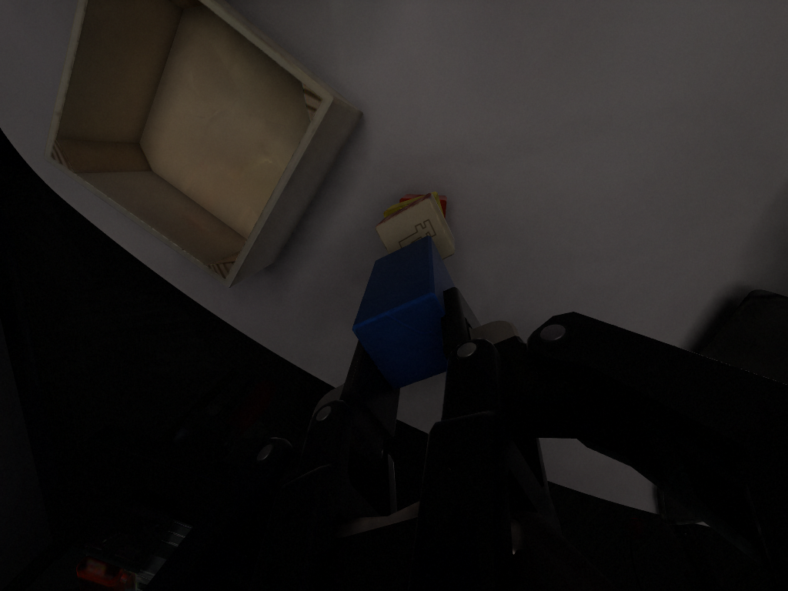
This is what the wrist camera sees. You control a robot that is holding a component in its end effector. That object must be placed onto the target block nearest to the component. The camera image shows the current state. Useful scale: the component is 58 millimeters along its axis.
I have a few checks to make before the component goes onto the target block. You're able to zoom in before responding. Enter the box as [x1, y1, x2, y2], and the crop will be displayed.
[270, 110, 510, 350]
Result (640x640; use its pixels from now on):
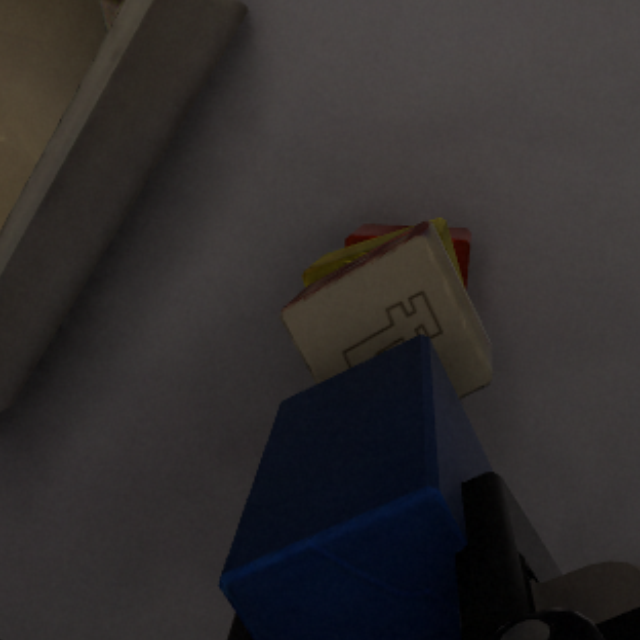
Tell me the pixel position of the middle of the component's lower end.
(386, 437)
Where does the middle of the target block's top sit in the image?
(385, 348)
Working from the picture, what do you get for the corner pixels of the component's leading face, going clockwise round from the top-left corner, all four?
(274, 403), (426, 330), (496, 470), (350, 532)
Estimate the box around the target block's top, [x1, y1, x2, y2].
[274, 231, 497, 452]
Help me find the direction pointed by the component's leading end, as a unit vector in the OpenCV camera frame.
[0.08, -0.46, 0.89]
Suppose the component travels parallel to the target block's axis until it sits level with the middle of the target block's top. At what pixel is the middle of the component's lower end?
(389, 425)
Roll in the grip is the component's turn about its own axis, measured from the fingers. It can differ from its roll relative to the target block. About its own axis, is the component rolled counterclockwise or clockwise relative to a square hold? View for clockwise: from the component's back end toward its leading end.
clockwise
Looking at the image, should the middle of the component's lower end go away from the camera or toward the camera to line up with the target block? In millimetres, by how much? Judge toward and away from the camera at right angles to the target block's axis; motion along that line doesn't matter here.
toward, 13.4 mm
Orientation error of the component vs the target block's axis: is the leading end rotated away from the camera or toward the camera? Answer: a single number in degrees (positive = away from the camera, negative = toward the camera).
-4
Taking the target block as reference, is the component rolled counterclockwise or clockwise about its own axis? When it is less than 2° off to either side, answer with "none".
none
